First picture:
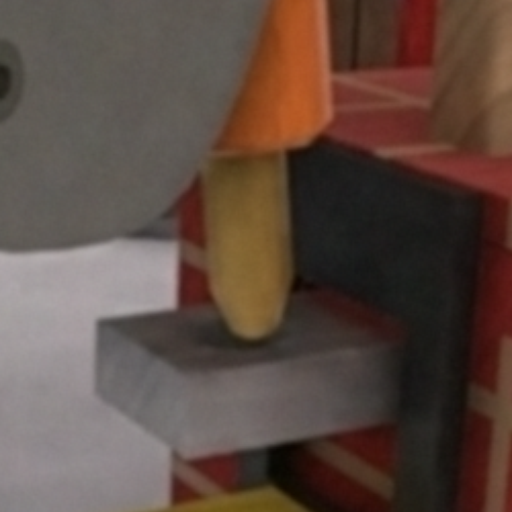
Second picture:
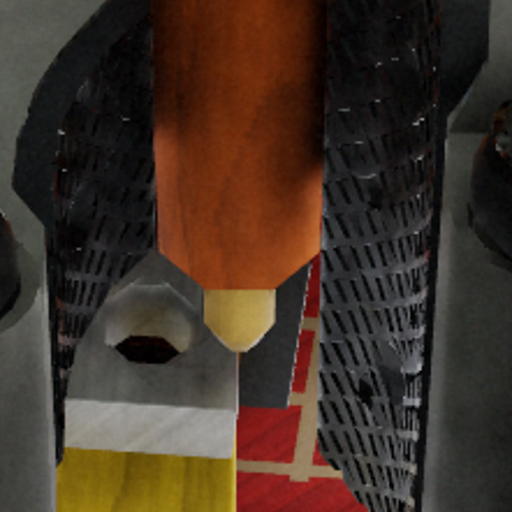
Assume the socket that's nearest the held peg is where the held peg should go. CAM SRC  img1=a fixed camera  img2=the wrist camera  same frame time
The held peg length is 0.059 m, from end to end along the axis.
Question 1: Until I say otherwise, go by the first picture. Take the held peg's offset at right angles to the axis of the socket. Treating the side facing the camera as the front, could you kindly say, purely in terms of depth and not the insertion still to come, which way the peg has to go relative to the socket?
Toward the back

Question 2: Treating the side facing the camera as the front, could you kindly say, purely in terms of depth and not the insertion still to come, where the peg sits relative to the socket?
In front of it

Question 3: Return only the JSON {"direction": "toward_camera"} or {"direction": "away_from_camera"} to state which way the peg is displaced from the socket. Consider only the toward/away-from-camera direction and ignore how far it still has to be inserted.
{"direction": "toward_camera"}

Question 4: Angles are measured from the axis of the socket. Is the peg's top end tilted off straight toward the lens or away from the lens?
Away from the lens, 1.6 degrees.

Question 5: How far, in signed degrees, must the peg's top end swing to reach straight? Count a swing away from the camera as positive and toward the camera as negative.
-1.6°

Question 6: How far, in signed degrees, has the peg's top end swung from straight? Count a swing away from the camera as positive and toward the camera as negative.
+1.6°

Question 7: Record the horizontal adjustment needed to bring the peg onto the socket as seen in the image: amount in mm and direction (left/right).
2 mm left

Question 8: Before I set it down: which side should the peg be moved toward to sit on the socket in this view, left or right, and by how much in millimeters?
Left, 2 millimeters

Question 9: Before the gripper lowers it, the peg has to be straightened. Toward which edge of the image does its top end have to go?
Right

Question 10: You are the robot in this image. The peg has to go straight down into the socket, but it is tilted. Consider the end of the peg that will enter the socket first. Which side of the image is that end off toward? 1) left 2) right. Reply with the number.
2
